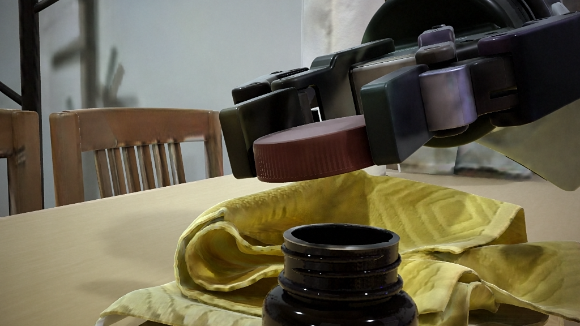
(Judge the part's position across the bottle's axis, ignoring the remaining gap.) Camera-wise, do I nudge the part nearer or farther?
farther
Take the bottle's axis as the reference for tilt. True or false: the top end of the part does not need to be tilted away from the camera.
False
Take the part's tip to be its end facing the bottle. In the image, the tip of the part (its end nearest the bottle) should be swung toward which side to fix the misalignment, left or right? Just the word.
left
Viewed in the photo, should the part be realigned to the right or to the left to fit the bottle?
Right
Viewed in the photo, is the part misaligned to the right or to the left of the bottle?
Left
